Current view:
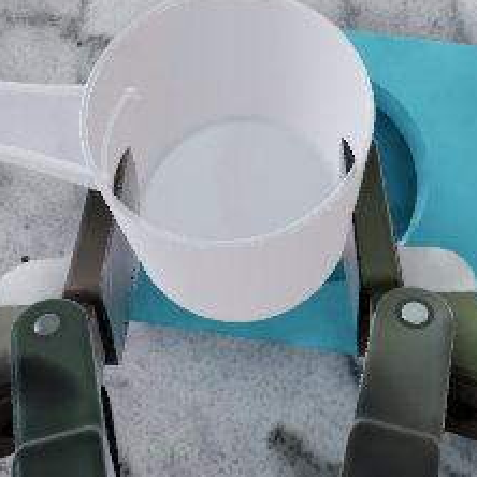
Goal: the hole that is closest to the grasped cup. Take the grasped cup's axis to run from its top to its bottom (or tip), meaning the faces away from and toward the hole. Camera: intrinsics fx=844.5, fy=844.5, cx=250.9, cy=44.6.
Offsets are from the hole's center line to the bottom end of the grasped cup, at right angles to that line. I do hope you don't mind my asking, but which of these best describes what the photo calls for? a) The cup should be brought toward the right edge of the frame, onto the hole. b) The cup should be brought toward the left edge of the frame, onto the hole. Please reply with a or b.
a
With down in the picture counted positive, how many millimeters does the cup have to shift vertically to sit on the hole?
-11.5 mm
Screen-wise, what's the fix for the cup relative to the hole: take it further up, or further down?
Take it further up on the screen.
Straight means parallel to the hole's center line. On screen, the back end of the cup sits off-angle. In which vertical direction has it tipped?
Up
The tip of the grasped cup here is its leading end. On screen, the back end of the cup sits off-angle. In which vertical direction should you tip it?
Down
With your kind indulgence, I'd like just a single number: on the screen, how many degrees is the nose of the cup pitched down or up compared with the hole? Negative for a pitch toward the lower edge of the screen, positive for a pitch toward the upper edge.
-13.9°
